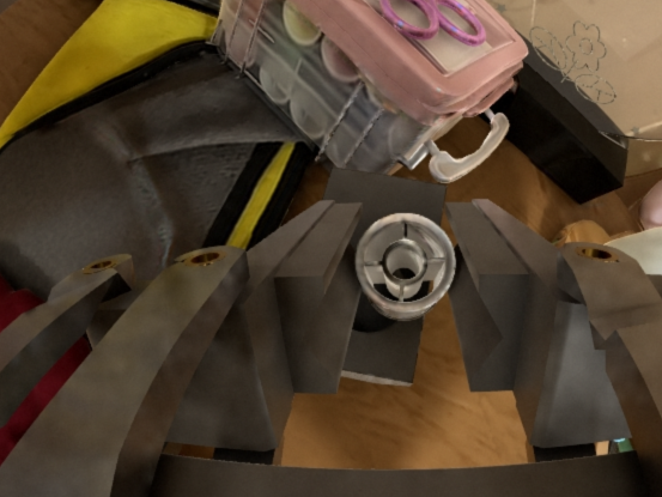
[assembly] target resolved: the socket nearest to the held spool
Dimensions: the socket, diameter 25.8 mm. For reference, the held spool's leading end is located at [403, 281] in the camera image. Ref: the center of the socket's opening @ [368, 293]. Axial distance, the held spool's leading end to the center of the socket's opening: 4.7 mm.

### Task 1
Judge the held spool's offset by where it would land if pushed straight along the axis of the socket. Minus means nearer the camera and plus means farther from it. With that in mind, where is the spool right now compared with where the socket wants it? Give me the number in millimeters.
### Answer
+2 mm

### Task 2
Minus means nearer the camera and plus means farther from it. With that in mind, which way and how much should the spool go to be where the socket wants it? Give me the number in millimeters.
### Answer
-2 mm

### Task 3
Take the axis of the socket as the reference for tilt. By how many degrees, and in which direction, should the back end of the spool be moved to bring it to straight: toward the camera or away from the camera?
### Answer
8°, away from the camera
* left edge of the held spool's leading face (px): [364, 284]
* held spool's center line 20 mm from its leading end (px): [404, 270]
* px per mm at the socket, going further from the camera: 2.9
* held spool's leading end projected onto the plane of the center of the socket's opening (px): [403, 285]
